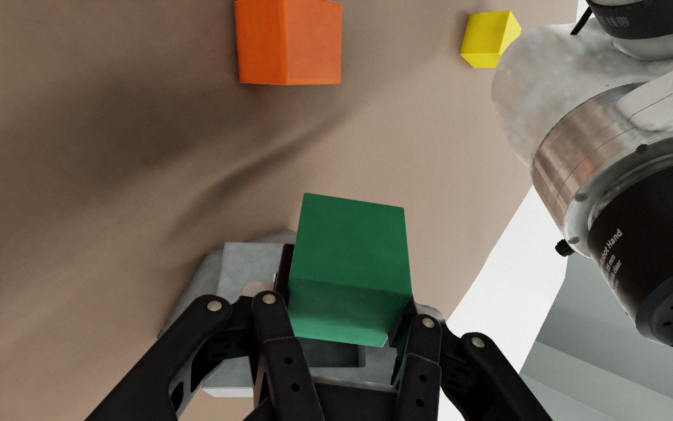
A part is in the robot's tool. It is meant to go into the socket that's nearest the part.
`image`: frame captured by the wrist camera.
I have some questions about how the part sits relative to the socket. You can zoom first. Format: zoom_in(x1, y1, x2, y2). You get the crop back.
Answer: zoom_in(230, 140, 490, 400)
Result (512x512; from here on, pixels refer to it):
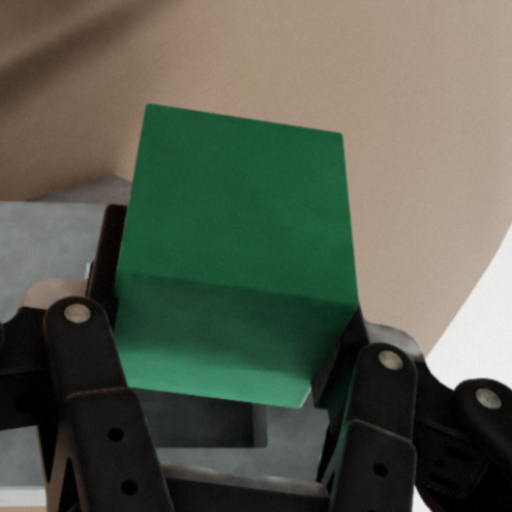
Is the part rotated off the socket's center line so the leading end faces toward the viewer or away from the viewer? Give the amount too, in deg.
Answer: Toward, 12°
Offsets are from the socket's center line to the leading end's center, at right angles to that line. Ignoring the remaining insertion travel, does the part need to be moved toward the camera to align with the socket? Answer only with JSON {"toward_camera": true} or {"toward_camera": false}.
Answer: {"toward_camera": true}
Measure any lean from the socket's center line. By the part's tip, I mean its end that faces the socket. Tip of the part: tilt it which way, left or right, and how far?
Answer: 3° to the right
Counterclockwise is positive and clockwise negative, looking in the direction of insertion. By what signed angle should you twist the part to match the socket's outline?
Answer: +5°
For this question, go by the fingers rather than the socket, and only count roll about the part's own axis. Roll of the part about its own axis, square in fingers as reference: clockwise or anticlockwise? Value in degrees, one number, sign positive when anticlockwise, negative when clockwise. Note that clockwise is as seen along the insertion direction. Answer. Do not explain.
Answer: 0
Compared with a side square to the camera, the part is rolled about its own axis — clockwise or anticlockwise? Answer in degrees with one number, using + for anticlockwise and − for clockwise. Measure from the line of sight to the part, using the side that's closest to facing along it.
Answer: 11
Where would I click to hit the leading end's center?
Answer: (208, 310)
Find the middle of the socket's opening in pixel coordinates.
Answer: (171, 349)
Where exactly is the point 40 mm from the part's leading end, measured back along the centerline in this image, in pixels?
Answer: (236, 216)
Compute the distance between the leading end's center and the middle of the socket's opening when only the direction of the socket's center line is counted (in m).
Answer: 0.015 m
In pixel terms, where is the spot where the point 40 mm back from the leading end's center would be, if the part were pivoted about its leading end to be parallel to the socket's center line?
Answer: (223, 247)
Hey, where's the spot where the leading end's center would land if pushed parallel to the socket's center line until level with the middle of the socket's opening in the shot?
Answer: (204, 328)
